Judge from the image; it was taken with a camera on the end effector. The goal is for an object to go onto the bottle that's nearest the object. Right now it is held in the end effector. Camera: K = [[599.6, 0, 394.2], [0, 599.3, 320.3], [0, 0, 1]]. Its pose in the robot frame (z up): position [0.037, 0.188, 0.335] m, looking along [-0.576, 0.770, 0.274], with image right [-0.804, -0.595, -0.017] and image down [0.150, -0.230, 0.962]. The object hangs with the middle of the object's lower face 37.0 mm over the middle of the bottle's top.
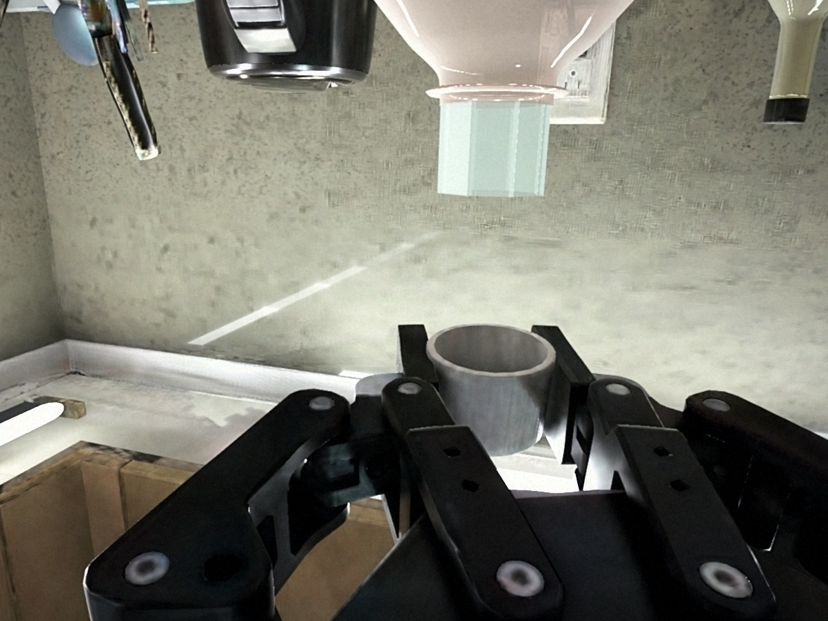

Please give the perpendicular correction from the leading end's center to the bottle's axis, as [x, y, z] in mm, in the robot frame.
[-3.8, 7.3, 0.0]
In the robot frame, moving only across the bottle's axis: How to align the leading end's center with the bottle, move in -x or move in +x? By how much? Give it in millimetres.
-x, 4 mm
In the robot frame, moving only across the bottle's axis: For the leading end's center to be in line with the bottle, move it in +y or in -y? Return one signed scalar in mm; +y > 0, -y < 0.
7
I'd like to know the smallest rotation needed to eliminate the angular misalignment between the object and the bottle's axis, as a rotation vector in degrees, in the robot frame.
[6, 4, 0]
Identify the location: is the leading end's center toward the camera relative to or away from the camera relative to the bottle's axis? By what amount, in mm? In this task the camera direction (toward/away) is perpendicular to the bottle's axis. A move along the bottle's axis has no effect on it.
Hard to tell from this view: probably between 15 mm toward and 1 mm away. I'd look again from closer, or from another side.
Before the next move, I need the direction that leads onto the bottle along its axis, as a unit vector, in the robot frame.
[0.00, 0.00, -1.00]
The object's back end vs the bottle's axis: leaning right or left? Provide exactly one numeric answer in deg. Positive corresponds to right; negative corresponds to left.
-1
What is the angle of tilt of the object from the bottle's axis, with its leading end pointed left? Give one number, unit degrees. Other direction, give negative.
-1
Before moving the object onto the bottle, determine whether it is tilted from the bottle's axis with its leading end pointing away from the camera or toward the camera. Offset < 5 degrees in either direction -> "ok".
Toward
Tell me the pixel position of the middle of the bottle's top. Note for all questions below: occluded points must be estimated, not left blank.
(489, 192)
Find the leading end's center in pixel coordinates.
(490, 346)
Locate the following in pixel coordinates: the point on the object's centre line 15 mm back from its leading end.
(485, 398)
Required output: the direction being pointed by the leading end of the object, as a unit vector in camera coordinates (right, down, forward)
[0.02, -0.92, -0.39]
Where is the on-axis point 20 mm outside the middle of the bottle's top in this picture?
(484, 272)
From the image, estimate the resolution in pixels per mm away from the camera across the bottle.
0.3
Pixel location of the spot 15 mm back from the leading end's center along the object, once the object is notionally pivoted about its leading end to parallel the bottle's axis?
(486, 401)
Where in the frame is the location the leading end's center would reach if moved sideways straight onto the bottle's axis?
(480, 336)
